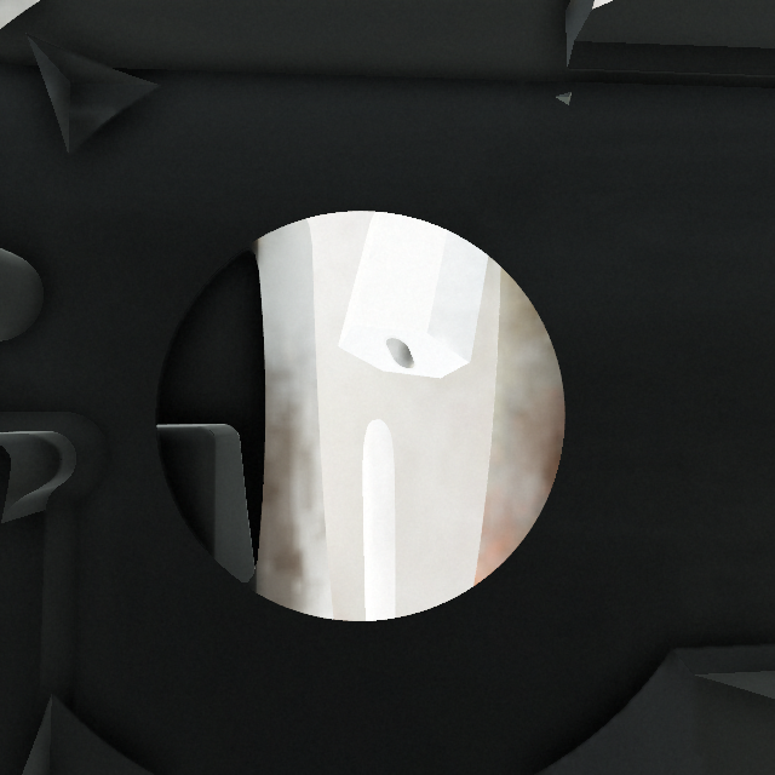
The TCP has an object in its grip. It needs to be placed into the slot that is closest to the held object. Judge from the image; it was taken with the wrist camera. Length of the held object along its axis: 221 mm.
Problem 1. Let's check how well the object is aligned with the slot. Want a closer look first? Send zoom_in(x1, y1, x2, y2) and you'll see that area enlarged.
zoom_in(140, 260, 570, 690)
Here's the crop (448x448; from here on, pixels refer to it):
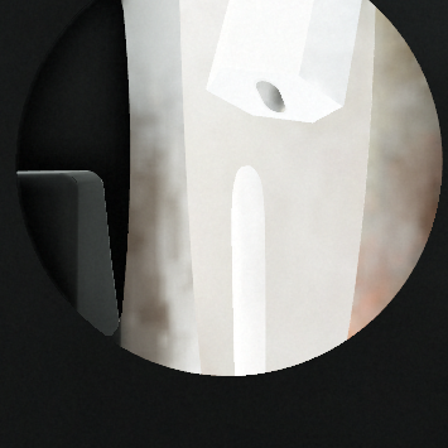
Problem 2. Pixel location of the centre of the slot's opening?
(271,98)
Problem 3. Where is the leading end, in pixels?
(248,166)
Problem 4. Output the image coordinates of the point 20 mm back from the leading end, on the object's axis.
(249,247)
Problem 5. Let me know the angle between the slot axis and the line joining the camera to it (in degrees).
69.8
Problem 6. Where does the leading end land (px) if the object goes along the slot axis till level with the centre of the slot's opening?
(264,96)
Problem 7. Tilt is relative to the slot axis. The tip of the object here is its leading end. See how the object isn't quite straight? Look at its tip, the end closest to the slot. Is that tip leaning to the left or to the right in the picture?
Left
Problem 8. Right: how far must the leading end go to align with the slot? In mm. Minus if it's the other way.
+2
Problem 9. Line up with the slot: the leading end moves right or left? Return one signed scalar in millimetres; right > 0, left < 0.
+2
